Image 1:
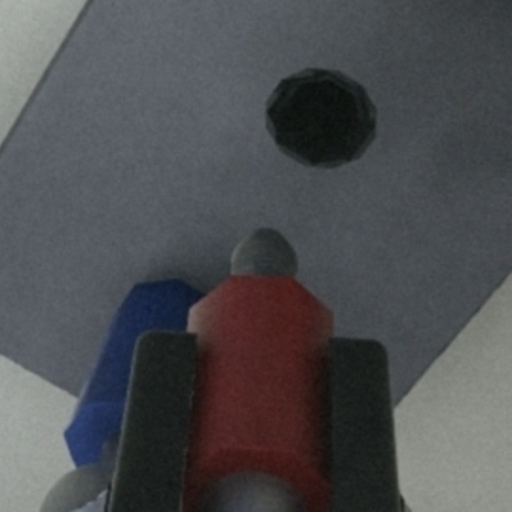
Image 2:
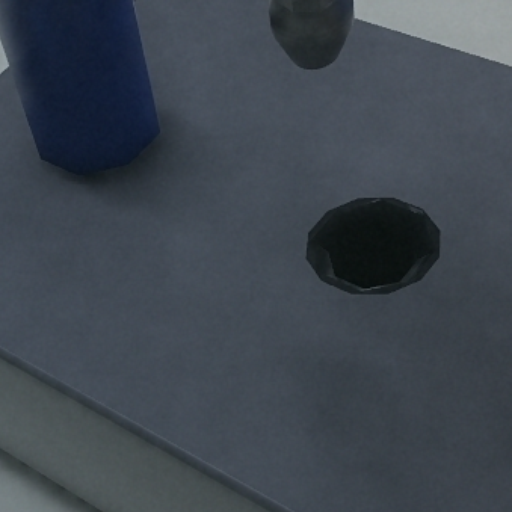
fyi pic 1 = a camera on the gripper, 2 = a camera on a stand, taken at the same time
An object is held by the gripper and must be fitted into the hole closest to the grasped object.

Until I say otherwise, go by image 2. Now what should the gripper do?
Swing the object's rear end 7.1 degrees away from the viewer, pivoting on its leading end. Move the object 5.4 mm to the right and 4.2 mm toward the viewer. Then slide it straight in.
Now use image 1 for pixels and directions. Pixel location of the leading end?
(266, 243)
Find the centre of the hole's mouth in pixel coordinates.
(320, 119)
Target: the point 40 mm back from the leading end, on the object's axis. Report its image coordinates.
(254, 469)
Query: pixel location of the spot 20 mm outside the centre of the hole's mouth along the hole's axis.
(300, 194)
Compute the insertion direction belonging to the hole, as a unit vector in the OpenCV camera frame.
[0.14, -0.44, 0.88]
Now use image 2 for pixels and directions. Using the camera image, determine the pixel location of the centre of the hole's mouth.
(372, 244)
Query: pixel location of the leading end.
(315, 52)
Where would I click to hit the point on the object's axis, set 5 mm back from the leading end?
(311, 12)
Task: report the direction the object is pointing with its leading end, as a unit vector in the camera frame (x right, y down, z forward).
[0.20, 0.41, 0.89]
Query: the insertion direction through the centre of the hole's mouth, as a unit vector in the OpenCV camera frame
[0.17, 0.53, 0.83]
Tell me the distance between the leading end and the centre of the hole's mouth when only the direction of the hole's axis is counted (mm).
23.1 mm
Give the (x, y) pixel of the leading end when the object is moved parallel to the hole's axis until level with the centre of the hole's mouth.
(325, 221)
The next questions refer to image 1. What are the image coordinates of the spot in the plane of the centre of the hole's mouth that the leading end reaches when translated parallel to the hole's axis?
(292, 153)
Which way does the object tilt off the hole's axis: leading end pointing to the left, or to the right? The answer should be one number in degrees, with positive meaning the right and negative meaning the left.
-7.3
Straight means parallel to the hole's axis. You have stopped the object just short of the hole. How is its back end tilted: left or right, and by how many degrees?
Right, 7.3°
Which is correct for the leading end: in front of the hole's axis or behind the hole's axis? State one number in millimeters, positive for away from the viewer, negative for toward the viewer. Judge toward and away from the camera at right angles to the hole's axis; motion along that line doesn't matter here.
6.3
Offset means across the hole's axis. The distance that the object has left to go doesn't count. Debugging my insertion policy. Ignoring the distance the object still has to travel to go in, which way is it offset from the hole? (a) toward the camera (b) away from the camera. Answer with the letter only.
b
